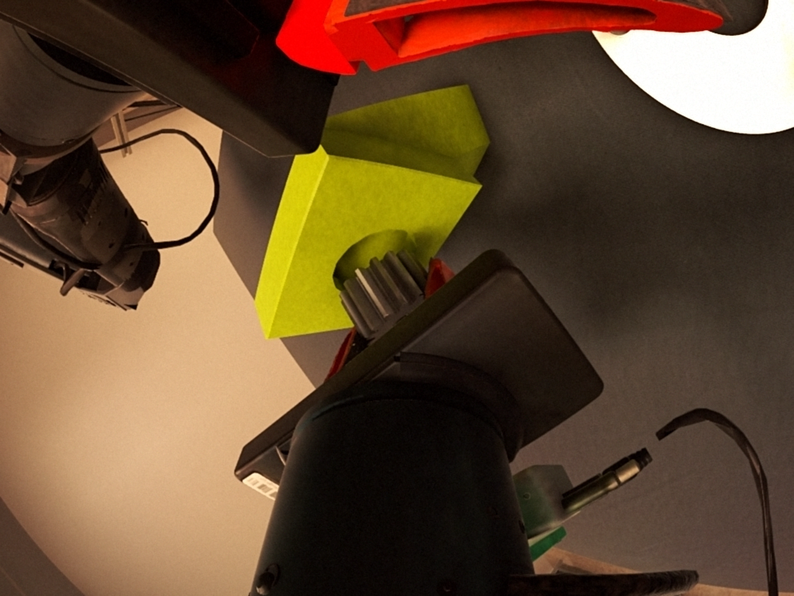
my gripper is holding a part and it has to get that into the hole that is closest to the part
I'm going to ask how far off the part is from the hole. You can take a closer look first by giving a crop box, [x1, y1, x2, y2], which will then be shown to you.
[290, 190, 460, 360]
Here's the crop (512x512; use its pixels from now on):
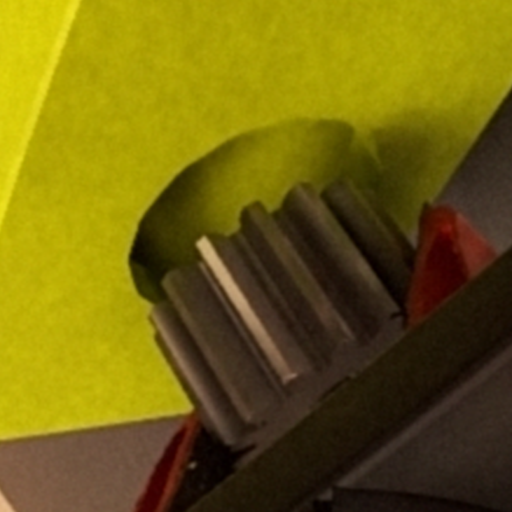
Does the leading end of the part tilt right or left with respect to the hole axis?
Left
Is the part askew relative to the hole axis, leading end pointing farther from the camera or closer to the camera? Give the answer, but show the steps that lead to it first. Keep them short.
If it were straight, the part would be seen about 58° from end-on
It's seen about 64° from end-on
Its rear end leans 64 - 58 = 6° farther from the camera, so its leading end points closer to the camera
So: Closer
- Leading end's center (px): (264, 267)
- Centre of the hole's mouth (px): (259, 224)
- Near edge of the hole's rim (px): (215, 146)
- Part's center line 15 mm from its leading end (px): (312, 340)
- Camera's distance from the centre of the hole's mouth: 17.4 cm
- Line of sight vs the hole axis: 55 deg
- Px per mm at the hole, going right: 6.0
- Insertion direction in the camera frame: [-0.45, -0.76, 0.47]
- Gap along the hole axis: 8.4 mm
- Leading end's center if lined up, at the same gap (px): (281, 260)
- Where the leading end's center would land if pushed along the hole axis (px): (243, 230)
